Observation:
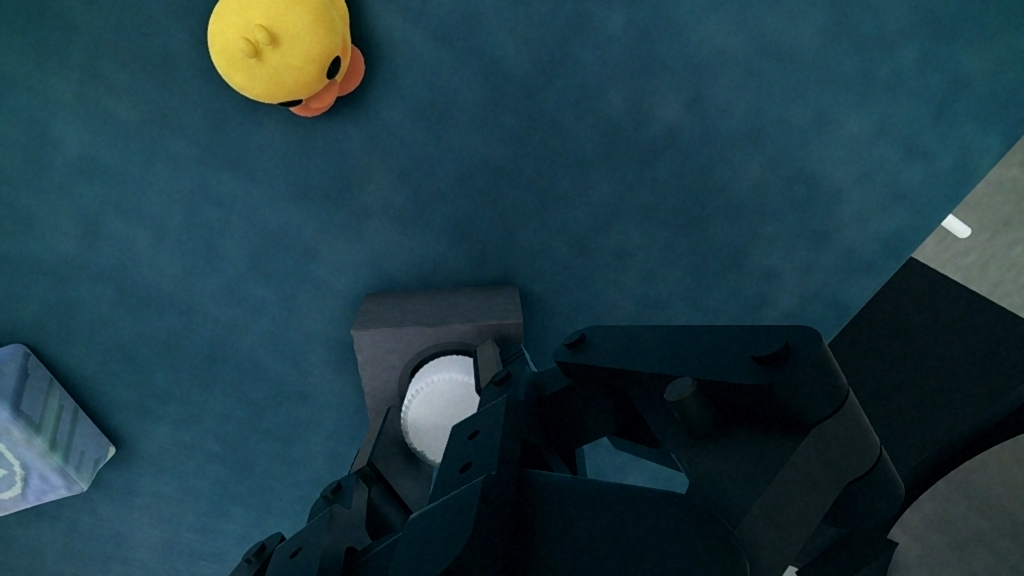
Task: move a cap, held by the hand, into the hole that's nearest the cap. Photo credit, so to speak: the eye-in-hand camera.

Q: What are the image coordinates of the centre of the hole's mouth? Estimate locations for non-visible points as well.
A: [455, 389]
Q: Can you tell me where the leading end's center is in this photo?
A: [455, 401]
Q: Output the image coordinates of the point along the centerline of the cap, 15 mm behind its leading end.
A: [453, 420]
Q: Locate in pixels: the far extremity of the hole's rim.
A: [453, 426]
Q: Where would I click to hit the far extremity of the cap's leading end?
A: [452, 446]
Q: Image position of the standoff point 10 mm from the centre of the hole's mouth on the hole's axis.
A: [453, 409]
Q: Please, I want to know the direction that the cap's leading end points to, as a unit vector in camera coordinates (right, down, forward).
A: [-0.07, -0.15, 0.99]
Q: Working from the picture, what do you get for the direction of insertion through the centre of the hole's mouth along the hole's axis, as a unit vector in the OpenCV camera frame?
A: [-0.06, -0.45, 0.89]
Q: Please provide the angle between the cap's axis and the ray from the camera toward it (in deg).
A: 21°
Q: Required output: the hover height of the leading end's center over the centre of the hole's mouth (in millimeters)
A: 5.4 mm
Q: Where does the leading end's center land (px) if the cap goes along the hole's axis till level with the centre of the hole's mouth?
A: [455, 390]
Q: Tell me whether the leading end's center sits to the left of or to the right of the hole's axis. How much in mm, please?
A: right, 0.2 mm
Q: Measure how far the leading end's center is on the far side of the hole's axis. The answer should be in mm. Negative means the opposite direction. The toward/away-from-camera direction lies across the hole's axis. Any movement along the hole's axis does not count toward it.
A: 0.4
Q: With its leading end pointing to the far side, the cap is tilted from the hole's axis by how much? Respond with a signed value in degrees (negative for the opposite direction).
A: 18
